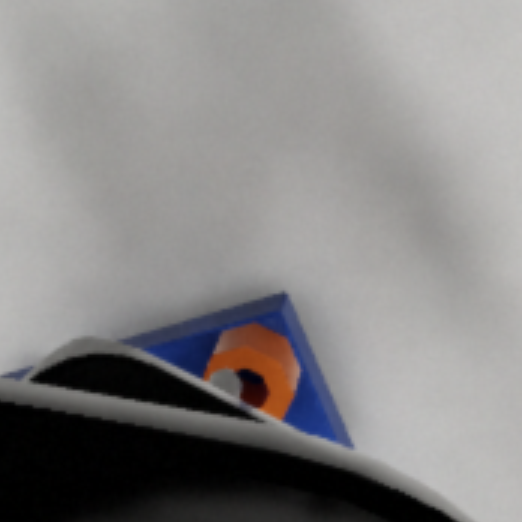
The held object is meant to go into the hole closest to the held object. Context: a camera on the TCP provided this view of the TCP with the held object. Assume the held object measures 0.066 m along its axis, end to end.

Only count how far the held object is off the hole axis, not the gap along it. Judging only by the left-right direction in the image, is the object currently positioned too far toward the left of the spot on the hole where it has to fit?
Yes

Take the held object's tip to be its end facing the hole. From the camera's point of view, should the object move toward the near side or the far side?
Toward the far side.
